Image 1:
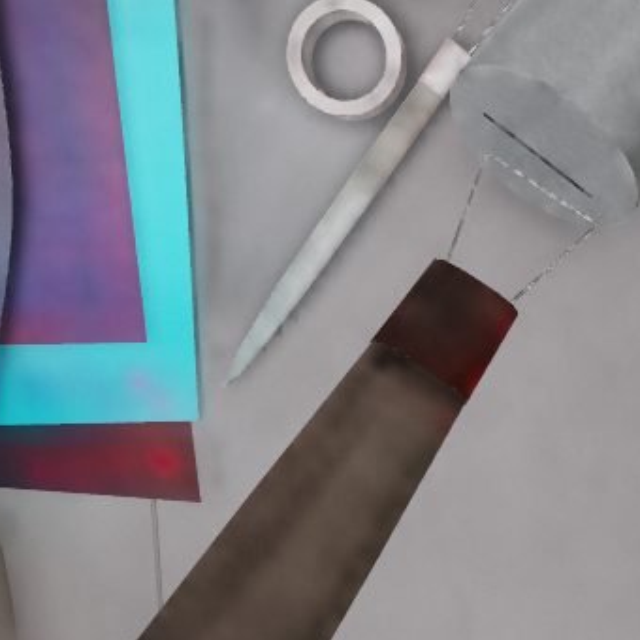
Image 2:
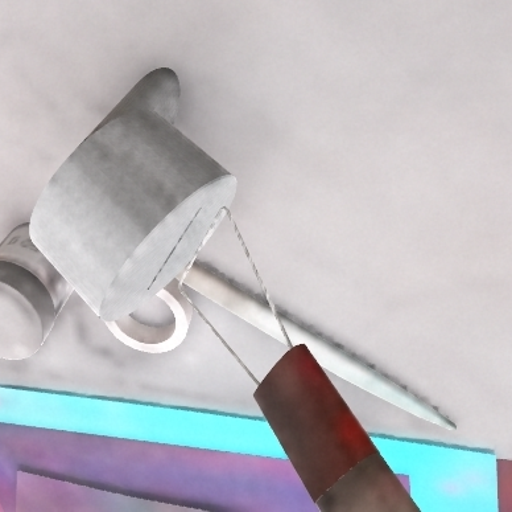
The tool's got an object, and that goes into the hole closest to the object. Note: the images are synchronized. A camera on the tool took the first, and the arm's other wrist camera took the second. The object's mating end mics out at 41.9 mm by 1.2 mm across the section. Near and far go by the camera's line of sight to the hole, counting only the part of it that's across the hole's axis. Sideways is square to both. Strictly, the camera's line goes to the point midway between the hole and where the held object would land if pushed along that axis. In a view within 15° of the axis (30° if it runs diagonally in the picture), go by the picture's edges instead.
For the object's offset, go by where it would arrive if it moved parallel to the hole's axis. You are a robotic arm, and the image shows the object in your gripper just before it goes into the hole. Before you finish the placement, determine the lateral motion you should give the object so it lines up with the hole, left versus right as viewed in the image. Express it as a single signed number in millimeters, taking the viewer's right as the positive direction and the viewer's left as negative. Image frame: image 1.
-7.1 mm
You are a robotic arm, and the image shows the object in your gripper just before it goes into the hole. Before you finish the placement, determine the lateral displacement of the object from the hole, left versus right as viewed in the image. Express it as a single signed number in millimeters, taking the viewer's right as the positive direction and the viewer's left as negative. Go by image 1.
+7.1 mm
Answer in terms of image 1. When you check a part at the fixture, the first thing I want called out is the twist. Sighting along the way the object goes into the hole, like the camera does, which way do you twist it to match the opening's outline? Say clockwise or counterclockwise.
clockwise
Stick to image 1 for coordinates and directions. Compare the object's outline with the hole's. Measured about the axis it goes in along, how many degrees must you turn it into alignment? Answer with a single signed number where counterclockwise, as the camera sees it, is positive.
-5 degrees
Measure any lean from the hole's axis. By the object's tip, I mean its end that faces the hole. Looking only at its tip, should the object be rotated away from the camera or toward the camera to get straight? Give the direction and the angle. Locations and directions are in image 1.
Toward the camera, 23°
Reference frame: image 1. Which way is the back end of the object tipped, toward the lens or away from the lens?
Toward the lens
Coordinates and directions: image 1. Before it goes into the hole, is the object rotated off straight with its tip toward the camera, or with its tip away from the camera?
It's rotated with its tip away from the camera.
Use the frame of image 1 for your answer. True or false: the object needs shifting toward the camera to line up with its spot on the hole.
True
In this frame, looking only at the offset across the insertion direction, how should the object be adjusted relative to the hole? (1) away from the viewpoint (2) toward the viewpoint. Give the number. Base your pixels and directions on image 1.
2
